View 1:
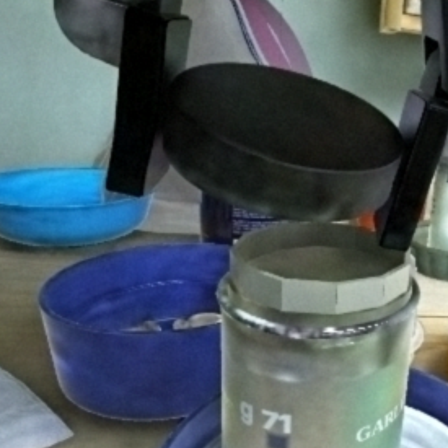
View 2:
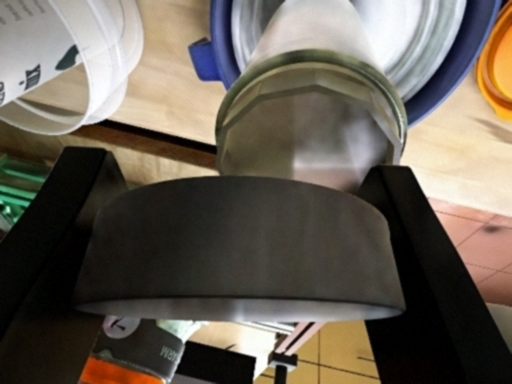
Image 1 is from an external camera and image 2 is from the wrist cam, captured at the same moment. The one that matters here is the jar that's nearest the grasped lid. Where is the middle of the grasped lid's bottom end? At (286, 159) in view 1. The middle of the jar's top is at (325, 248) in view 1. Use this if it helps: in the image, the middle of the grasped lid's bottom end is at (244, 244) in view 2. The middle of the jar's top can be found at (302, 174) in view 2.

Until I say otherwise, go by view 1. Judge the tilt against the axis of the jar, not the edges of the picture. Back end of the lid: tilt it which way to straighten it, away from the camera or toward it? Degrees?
Away from the camera, 17°
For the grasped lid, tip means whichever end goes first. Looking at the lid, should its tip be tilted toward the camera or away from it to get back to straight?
toward
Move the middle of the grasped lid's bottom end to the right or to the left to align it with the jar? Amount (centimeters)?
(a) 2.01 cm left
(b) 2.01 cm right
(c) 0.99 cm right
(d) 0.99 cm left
c
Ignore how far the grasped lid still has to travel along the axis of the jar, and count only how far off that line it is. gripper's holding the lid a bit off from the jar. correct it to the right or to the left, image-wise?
to the right
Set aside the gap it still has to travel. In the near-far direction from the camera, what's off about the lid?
It's too near the camera.
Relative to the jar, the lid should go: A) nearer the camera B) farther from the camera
B
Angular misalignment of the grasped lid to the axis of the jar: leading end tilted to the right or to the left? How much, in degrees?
10° left
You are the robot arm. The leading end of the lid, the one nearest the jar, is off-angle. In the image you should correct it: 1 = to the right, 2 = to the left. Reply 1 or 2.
1
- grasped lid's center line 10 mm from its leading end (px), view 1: (295, 120)
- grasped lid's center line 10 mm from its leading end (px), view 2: (242, 300)
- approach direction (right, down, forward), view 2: [0.17, -0.69, 0.70]
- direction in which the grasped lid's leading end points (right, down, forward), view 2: [0.01, -0.88, 0.47]
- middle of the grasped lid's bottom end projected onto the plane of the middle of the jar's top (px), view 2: (262, 169)
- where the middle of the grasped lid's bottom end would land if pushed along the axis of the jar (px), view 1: (284, 248)
